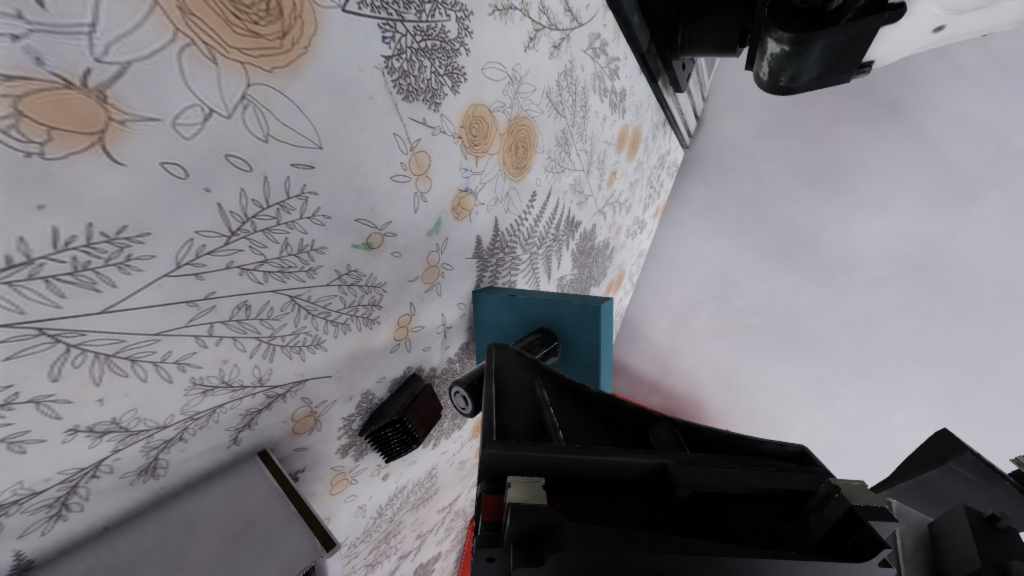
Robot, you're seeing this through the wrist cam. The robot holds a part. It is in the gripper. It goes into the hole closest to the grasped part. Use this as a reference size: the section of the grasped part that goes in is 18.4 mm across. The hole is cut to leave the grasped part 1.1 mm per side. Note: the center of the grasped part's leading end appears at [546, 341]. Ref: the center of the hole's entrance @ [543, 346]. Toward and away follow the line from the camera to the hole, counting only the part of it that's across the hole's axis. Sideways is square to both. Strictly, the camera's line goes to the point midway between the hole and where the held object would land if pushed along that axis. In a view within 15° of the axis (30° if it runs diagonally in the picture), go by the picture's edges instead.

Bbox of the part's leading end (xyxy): [534, 326, 560, 355]
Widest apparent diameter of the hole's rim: 35 px
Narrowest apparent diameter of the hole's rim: 28 px
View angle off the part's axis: 43.7°
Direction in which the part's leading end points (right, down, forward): [0.64, -0.28, 0.71]
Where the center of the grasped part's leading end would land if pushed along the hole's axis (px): [550, 339]
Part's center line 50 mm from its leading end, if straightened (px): [493, 373]
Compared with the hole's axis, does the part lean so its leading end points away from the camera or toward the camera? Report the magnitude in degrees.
Toward, 8.5°
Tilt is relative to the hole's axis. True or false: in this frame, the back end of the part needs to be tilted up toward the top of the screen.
True
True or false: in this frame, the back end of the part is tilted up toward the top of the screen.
False
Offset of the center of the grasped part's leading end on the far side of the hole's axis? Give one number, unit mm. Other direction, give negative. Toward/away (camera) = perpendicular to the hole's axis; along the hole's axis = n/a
-6.6
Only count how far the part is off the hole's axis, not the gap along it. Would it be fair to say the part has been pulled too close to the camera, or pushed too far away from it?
pulled
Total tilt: 8.8°
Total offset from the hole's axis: 6.8 mm
